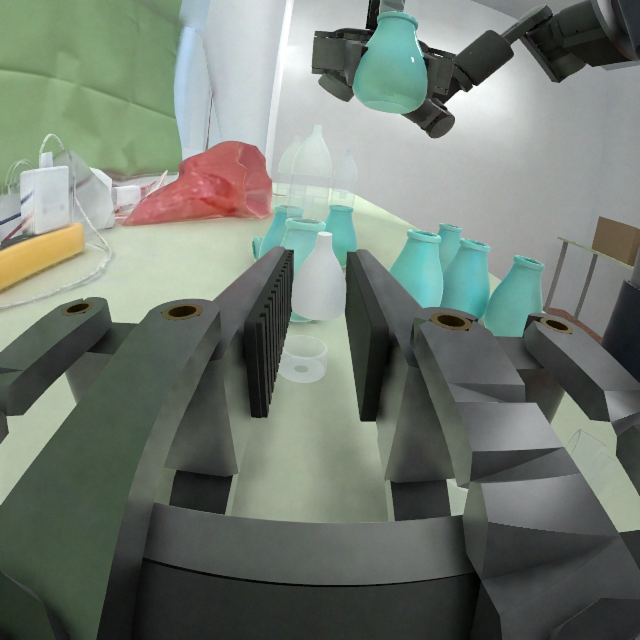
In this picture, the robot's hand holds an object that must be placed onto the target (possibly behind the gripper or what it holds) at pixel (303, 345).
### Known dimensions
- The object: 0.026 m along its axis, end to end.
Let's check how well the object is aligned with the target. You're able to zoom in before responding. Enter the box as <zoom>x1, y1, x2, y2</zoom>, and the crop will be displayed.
<zoom>160, 160, 430, 430</zoom>
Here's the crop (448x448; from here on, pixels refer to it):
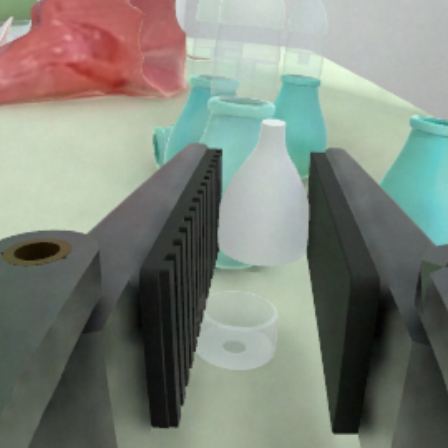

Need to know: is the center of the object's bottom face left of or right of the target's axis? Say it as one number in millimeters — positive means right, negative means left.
+3.5

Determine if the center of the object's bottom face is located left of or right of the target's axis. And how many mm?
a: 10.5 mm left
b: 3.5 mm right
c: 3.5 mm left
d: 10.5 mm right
b
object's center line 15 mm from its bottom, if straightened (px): (270, 172)
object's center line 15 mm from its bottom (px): (268, 175)

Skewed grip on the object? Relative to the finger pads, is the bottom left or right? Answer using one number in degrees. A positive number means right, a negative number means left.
-3
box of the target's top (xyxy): [197, 289, 278, 330]
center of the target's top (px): (238, 308)

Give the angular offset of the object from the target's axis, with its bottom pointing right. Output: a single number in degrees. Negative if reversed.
+1
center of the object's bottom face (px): (262, 241)

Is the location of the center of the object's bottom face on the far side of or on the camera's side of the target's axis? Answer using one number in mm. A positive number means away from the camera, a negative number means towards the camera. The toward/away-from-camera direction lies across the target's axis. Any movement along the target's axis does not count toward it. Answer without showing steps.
-7.6

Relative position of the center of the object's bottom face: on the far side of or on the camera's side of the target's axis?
camera's side
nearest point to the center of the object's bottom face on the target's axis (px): (247, 226)
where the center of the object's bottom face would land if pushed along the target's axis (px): (251, 326)
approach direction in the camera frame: [-0.12, 0.90, 0.42]
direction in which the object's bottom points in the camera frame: [-0.09, 0.84, 0.53]

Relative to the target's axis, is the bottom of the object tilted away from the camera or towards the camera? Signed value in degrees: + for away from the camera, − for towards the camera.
+7

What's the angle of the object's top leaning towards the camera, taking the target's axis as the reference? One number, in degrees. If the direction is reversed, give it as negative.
+7
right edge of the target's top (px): (278, 313)
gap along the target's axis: 20.8 mm
